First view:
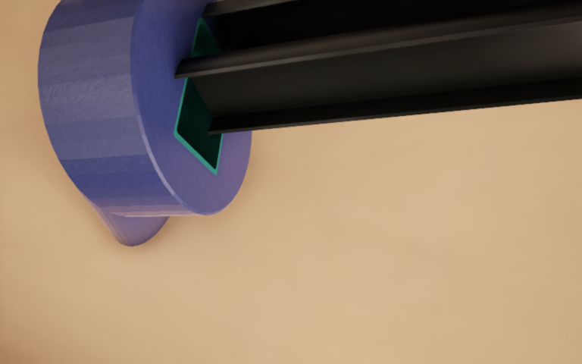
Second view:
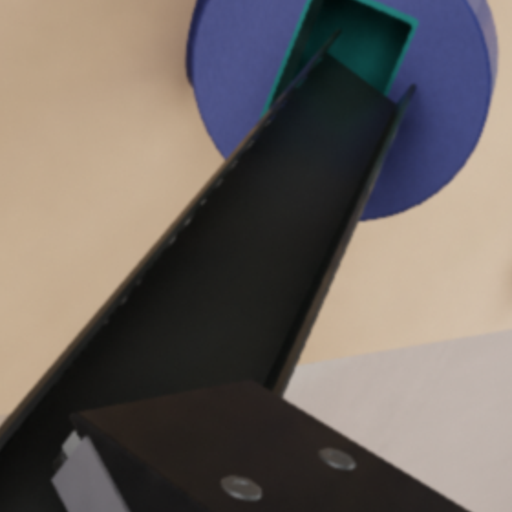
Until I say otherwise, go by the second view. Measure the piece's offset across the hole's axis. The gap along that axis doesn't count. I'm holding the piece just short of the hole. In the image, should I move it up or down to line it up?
up
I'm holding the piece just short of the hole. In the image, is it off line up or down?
down
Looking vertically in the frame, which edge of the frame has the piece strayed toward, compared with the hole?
The bottom edge
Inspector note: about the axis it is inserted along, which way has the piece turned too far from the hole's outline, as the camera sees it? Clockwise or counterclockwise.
clockwise
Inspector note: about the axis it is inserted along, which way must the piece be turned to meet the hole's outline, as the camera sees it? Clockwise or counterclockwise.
counterclockwise
